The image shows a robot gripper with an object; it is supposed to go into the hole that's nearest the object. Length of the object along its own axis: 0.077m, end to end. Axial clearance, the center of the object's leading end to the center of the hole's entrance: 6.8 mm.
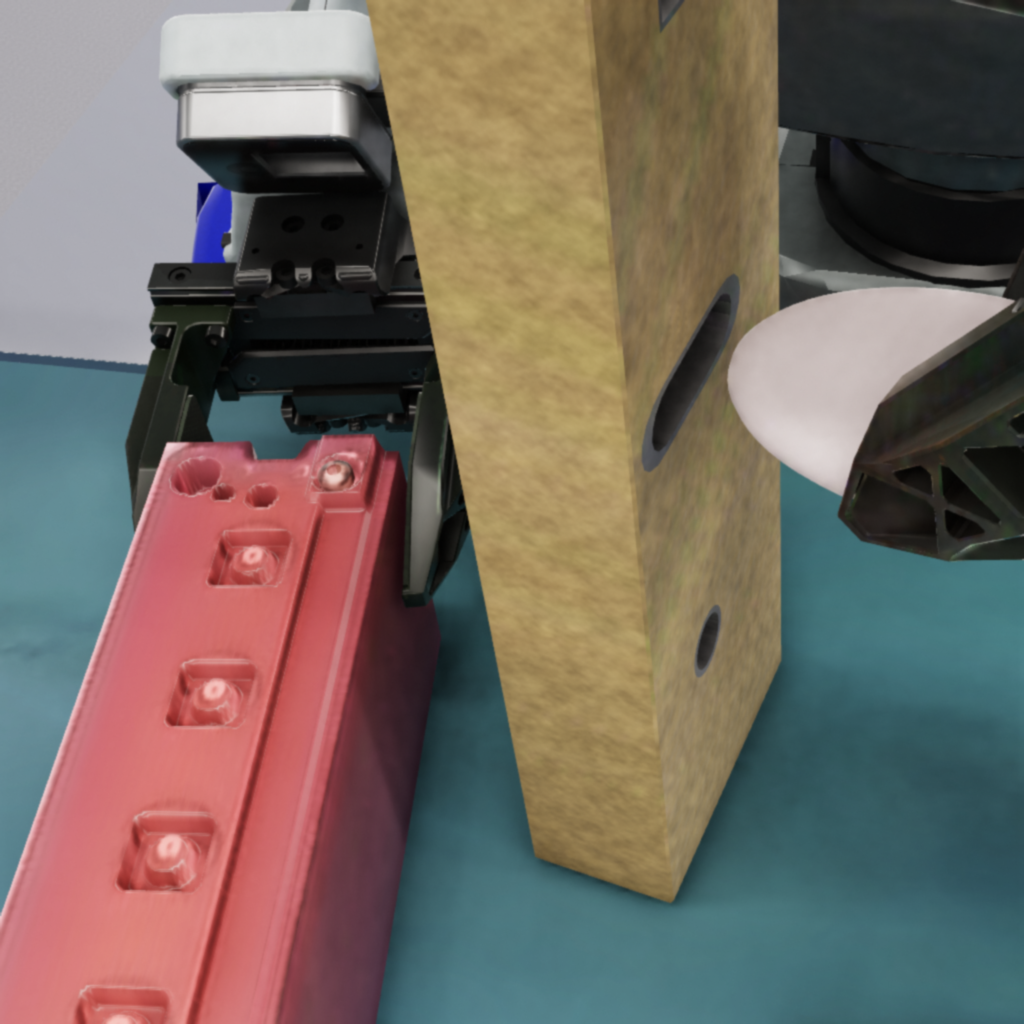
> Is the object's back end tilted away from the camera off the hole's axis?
no
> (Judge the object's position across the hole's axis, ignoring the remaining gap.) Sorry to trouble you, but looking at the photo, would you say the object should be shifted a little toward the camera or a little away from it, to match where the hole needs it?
toward
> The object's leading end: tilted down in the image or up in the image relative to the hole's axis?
up
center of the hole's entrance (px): [693, 370]
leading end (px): [742, 342]
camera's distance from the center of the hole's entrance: 28.0 cm
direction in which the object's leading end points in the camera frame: [-0.78, -0.30, 0.55]
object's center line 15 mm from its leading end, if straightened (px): [828, 359]
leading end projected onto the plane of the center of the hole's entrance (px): [705, 334]
